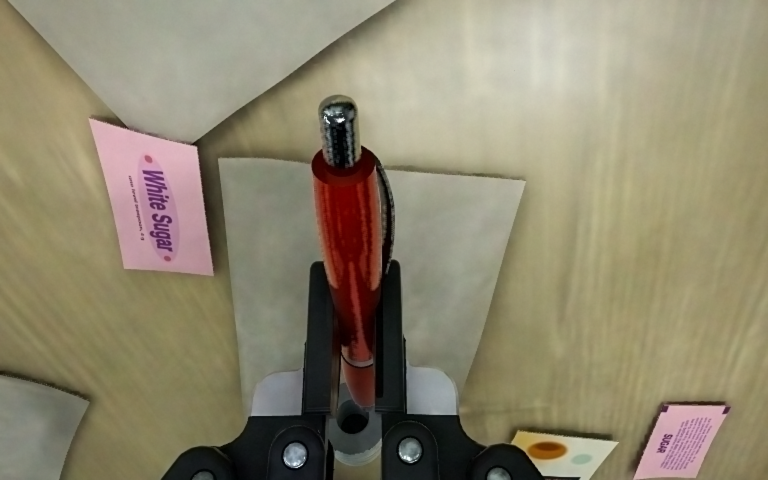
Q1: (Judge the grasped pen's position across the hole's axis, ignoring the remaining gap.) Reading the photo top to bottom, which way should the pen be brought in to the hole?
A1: Toward the bottom

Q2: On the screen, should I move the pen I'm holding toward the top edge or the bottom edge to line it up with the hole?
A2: bottom

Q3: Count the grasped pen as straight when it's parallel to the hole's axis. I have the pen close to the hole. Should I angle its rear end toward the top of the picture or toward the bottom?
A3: Bottom

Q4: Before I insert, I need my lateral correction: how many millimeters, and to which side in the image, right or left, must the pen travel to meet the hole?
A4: 6.2 mm, left

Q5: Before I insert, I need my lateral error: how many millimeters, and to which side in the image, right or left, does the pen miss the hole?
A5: 6.2 mm, right

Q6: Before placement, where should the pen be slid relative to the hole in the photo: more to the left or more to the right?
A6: It should be slid more to the left.
